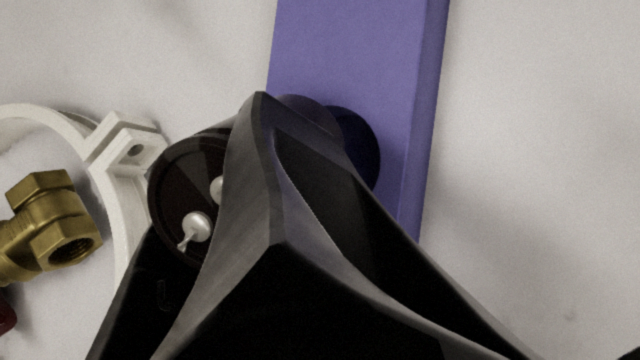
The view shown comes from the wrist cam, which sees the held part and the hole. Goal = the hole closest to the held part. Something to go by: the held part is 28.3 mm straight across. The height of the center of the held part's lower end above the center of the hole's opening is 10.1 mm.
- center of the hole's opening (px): [325, 162]
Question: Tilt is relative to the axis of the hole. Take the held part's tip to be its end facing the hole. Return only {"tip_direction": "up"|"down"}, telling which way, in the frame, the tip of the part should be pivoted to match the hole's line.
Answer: {"tip_direction": "down"}
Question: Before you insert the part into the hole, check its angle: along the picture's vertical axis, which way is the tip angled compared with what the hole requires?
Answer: Up
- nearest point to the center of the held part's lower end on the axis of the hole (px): [309, 158]
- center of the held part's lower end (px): [295, 145]
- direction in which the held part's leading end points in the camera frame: [0.29, -0.30, 0.91]
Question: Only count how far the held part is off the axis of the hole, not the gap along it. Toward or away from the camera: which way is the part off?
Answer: Away from the camera
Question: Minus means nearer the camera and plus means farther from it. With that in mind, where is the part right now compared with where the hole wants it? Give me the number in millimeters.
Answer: +5.3 mm
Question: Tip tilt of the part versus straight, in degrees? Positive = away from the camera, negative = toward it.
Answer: +12.4°
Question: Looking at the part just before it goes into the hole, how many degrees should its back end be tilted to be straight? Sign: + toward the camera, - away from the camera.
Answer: -12.4°
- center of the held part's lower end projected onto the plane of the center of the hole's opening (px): [311, 150]
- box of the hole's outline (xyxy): [275, 105, 380, 219]
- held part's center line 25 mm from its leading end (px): [259, 172]
